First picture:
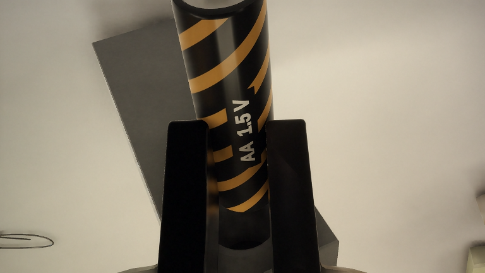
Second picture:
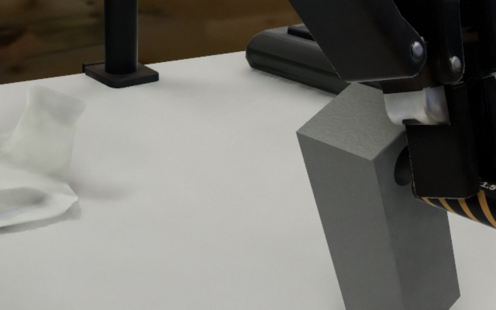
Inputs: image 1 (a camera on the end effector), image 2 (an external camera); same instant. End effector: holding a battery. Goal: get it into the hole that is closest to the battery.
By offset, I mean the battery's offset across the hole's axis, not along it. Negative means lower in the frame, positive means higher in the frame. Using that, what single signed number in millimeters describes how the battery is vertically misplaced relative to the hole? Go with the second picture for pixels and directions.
-3 mm

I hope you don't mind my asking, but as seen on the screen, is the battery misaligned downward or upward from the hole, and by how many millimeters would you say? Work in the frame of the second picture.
Downward, 3 mm
